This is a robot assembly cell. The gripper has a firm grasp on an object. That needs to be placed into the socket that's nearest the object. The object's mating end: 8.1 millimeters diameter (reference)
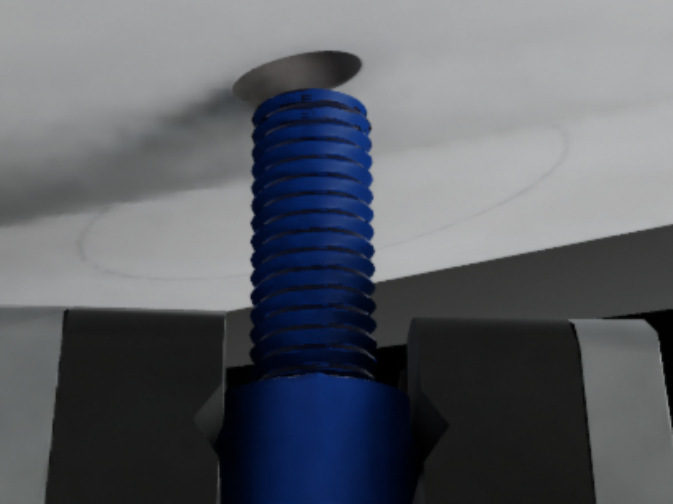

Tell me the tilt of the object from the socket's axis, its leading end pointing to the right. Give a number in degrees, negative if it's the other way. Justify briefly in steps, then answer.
Leading end at x=311, y=116
20 mm back along its center line: x=313, y=399
If it were straight, that would be at x=377, y=401
The difference has a component of 60.4 px to the left
At about 15.64 px/mm, that's 60.4 / 15.64 = 3.9 mm
Its back end leans asin(3.9 / 20) = 11° that way, so its leading end points to the right
=> 11

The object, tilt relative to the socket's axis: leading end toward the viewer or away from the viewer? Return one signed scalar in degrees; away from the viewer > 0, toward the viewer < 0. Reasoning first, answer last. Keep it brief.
If it were straight, the object would be seen about 72° from end-on
It's seen about 63° from end-on
Its back end leans 72 - 63 = 9° toward the viewer, so its leading end points away from the viewer
=> 9

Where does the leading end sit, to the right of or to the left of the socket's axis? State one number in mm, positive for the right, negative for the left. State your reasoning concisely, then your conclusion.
Leading end at x=311, y=116, socket at x=297, y=79
Gap along the axis ≈ 2.9 mm
Pushed straight in, it lands at x=302, y=77
Its miss has a component of 5.8 px to the right
Scale that way ≈ 14.39 px/mm
Offset = 5.8 / 14.39 = 0.4 mm
=> 0.4
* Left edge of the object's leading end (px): x=252, y=119
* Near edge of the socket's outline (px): x=292, y=57
